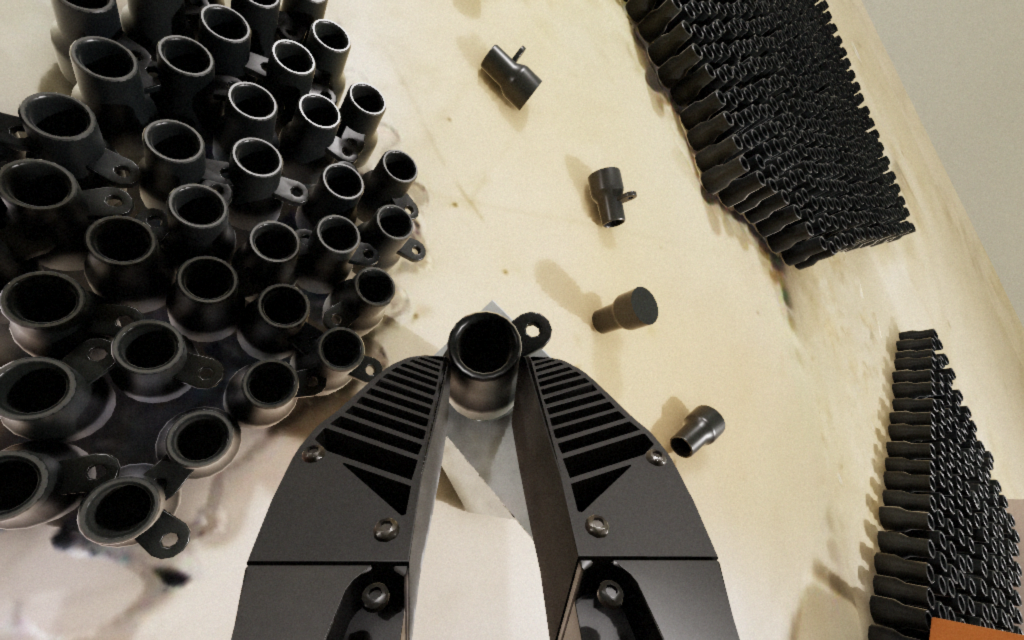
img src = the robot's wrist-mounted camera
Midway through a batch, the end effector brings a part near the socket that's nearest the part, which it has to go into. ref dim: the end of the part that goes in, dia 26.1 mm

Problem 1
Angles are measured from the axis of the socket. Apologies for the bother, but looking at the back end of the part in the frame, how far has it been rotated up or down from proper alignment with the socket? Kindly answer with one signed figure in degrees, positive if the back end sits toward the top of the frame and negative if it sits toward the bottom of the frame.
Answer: +3°
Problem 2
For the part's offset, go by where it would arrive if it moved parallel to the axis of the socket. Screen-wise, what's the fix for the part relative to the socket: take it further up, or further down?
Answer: Take it further up on the screen.
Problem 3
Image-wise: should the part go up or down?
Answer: Up
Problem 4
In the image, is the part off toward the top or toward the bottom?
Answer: Bottom
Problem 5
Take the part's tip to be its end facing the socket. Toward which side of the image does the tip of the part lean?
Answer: Left
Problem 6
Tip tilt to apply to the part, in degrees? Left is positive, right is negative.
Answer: -14°
